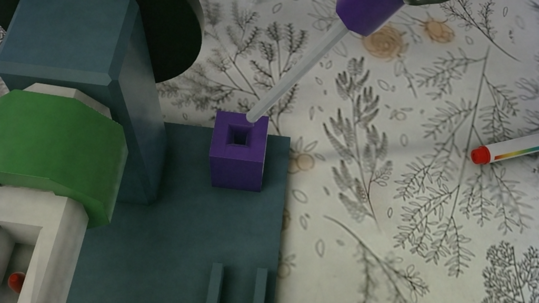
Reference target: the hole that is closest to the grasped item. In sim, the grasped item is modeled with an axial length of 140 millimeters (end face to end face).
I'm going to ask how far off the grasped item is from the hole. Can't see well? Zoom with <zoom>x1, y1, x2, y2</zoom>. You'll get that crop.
<zoom>190, 60, 310, 180</zoom>
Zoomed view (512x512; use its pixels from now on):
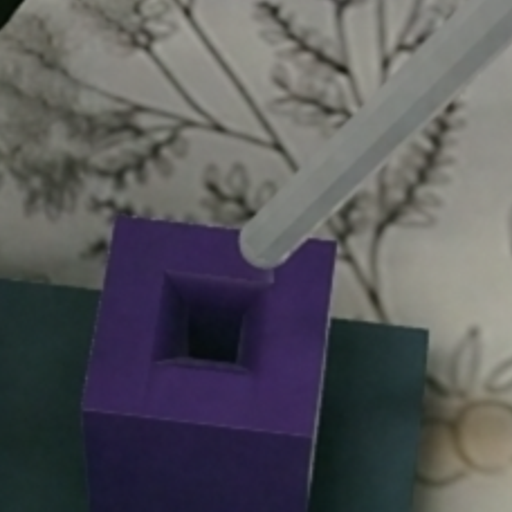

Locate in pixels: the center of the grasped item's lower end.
(255,252)

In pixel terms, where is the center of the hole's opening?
(212,322)

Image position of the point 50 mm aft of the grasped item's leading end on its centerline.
(487,24)

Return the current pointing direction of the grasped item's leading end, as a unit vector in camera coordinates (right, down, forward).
[-0.43, 0.34, 0.84]

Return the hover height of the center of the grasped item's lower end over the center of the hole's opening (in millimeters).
25.4 mm

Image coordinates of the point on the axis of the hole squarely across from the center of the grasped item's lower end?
(214,201)

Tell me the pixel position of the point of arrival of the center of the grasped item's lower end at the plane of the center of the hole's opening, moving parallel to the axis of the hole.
(249,370)

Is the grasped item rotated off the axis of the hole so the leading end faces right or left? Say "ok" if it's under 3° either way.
left

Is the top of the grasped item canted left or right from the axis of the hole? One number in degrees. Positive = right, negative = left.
22

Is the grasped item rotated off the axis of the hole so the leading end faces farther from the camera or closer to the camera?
farther

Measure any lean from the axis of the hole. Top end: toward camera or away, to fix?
away

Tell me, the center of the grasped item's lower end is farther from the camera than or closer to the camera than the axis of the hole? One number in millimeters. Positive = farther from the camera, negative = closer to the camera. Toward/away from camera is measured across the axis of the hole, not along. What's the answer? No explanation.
-6.0

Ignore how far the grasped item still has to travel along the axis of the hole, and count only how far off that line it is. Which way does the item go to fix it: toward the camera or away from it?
Away from the camera, 6.0 mm.

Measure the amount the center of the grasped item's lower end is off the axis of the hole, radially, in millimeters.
7.4 mm
